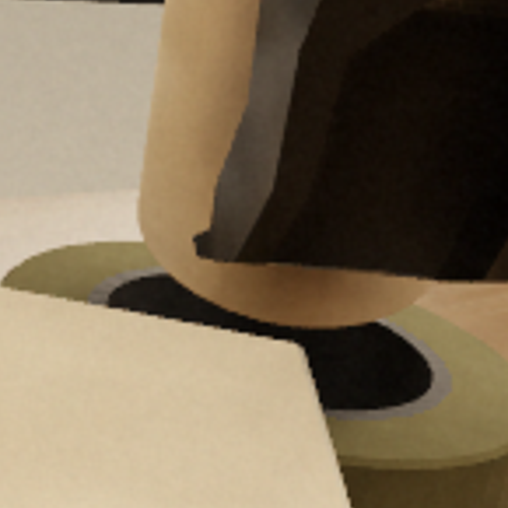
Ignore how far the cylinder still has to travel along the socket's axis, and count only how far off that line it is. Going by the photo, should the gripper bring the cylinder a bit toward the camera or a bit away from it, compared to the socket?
A bit away from the camera, 4 mm.
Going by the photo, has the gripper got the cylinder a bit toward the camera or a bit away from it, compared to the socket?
A bit toward the camera, 4 mm.
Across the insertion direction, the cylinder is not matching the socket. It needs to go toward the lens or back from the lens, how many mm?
Back from the lens, 4 mm.
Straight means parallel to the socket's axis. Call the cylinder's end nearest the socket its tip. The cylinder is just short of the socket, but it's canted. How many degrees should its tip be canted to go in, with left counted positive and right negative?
+2°
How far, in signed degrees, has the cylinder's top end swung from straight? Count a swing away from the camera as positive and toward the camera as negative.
-20°
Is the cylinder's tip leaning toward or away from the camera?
It's leaning away from the camera.
